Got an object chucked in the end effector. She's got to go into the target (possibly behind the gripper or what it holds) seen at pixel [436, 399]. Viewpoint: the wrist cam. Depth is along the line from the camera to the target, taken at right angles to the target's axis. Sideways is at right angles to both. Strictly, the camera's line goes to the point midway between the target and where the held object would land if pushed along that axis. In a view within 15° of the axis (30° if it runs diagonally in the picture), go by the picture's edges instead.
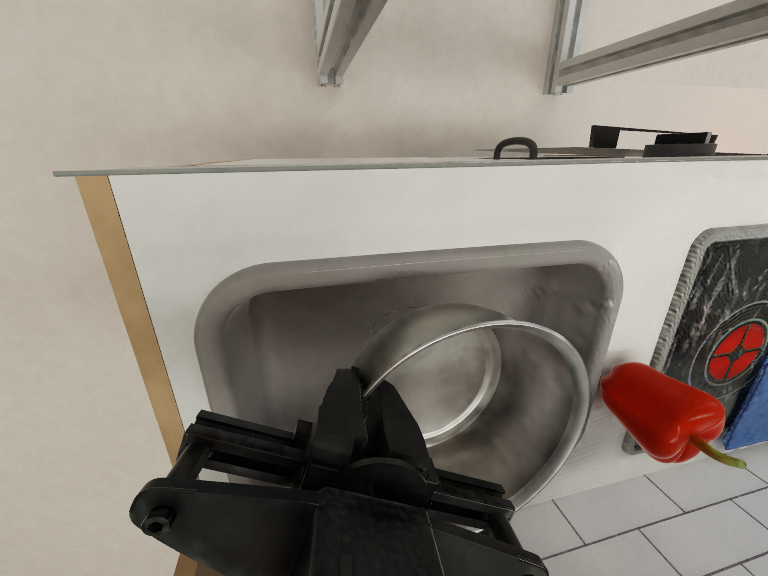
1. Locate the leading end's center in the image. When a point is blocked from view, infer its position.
(426, 378)
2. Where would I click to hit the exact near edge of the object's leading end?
(394, 322)
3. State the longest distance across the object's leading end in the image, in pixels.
149
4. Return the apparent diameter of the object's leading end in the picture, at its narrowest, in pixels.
116
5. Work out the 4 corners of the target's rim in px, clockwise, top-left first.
(202, 294), (625, 255), (569, 458), (258, 535)
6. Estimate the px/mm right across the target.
1.7
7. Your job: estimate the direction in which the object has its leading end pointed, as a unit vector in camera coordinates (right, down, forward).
[-0.29, -0.31, 0.91]
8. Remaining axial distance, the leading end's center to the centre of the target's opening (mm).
6.4 mm
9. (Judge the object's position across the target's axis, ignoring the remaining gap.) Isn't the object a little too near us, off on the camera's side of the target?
Yes
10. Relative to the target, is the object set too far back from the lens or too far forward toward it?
Too far forward toward the lens, 23.8 mm.
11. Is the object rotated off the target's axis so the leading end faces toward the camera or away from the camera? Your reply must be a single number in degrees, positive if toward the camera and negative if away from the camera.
-1
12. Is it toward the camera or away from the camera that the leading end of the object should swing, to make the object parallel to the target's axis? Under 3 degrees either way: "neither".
neither
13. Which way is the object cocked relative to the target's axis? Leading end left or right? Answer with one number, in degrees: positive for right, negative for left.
-4
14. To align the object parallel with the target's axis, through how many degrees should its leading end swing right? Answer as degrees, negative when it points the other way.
4
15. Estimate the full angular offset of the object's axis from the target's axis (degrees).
4
